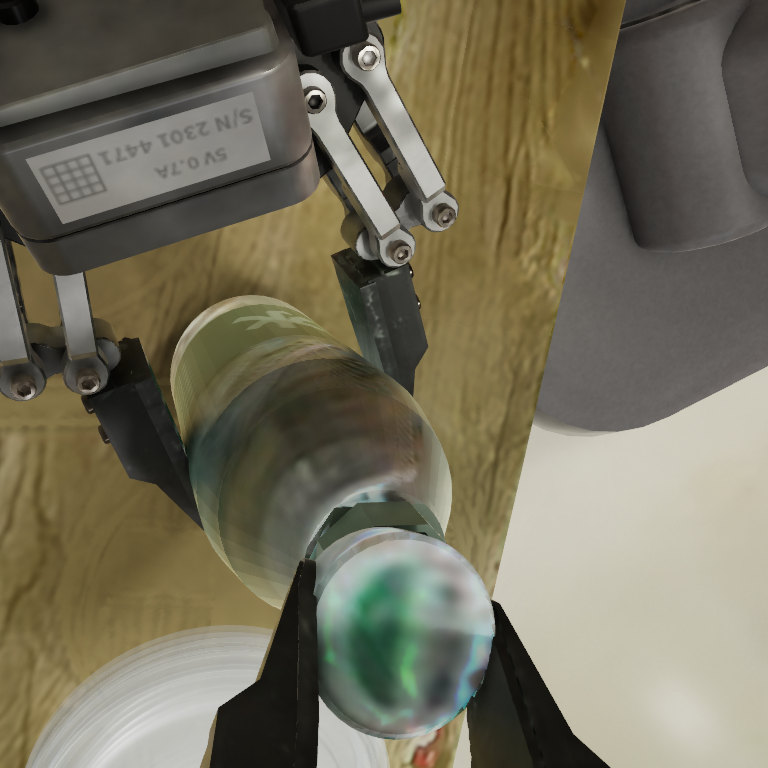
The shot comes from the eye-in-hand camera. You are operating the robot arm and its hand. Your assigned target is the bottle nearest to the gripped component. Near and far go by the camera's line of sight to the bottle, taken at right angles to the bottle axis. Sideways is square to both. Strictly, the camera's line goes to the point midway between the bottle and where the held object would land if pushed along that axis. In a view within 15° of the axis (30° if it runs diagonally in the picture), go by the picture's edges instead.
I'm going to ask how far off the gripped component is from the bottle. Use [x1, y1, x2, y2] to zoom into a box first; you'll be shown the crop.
[210, 458, 520, 768]
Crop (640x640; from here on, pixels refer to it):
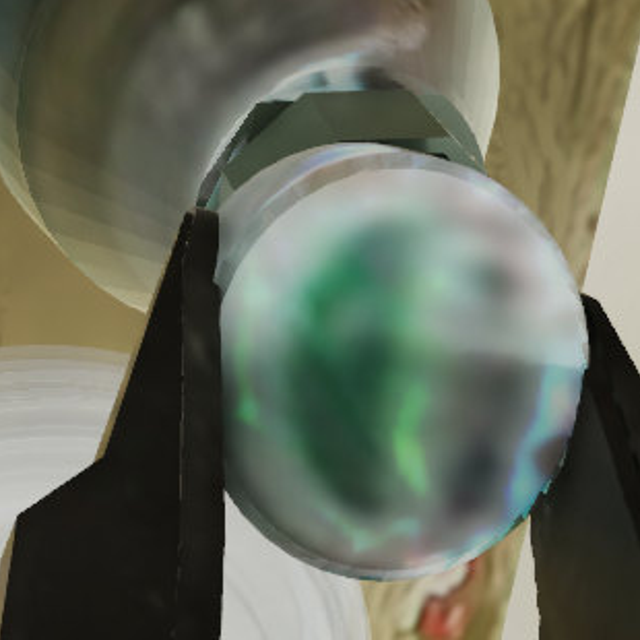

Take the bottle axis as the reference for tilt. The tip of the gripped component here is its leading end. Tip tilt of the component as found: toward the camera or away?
As found, the tip is tilted 17° away from the camera.

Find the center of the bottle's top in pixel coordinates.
(384, 271)

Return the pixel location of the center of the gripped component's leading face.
(353, 333)

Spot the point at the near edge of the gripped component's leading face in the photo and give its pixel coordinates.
(247, 177)

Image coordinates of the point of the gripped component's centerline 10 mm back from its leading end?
(385, 357)

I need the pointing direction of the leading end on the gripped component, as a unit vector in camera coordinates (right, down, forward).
[-0.24, 0.08, 0.97]

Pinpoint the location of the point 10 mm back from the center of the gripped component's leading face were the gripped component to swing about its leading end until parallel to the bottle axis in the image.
(392, 398)

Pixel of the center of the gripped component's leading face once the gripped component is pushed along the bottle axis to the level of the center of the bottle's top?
(334, 301)
